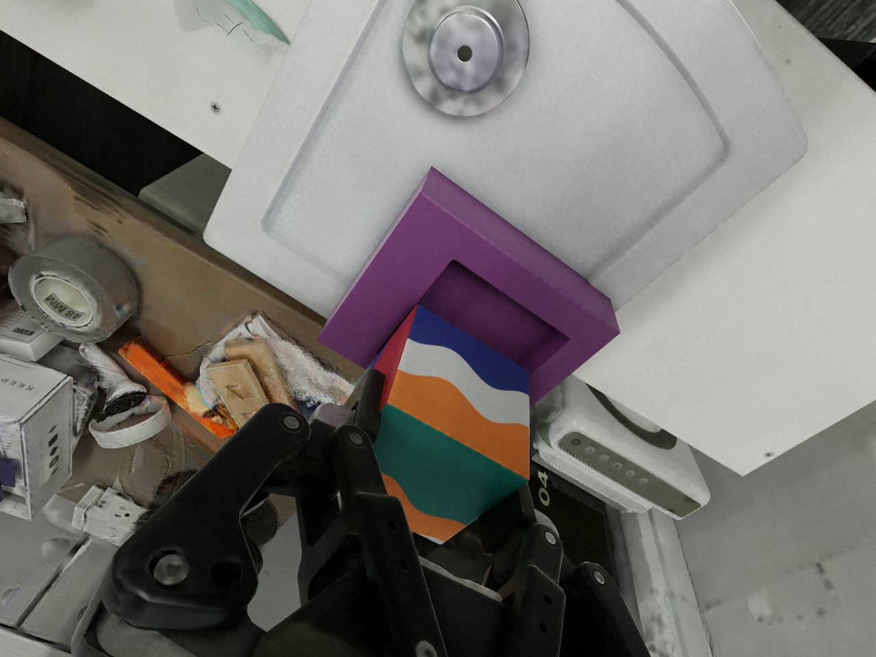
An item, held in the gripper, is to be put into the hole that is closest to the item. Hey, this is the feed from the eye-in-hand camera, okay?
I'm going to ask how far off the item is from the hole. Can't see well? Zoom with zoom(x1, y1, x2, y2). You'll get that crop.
zoom(230, 150, 690, 610)
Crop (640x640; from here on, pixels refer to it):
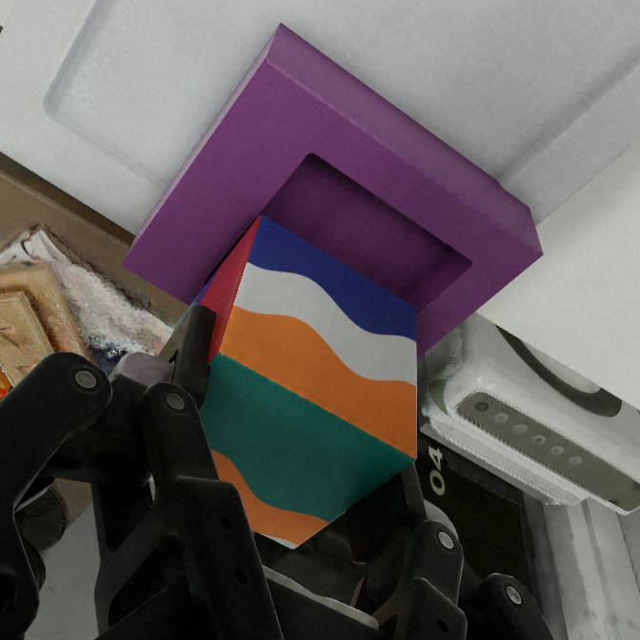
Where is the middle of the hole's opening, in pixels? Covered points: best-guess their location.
(333, 273)
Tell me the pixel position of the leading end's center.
(291, 315)
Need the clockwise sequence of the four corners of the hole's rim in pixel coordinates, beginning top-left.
(310, 150), (475, 263), (351, 372), (201, 283)
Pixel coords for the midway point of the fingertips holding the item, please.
(284, 376)
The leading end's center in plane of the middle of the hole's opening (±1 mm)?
No
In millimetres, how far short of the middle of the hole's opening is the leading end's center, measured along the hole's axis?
9.8 mm
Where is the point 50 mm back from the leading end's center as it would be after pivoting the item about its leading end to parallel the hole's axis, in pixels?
(268, 440)
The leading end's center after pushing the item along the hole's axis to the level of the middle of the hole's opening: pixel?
(294, 296)
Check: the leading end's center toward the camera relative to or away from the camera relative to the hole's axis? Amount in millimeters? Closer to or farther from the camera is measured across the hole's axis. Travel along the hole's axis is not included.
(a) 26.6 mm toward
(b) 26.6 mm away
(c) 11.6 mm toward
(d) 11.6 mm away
d
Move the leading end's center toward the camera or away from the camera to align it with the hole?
Toward
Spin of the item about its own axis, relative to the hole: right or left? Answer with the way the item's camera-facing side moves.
Left
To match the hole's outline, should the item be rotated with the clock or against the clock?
with
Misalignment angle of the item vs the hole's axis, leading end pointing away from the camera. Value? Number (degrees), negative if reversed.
-1
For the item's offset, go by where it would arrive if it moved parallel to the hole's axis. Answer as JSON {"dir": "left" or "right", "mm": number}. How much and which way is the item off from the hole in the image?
{"dir": "left", "mm": 11.2}
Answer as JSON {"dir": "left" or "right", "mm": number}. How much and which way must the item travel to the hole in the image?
{"dir": "right", "mm": 11.2}
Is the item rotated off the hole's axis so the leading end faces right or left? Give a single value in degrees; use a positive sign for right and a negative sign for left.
1
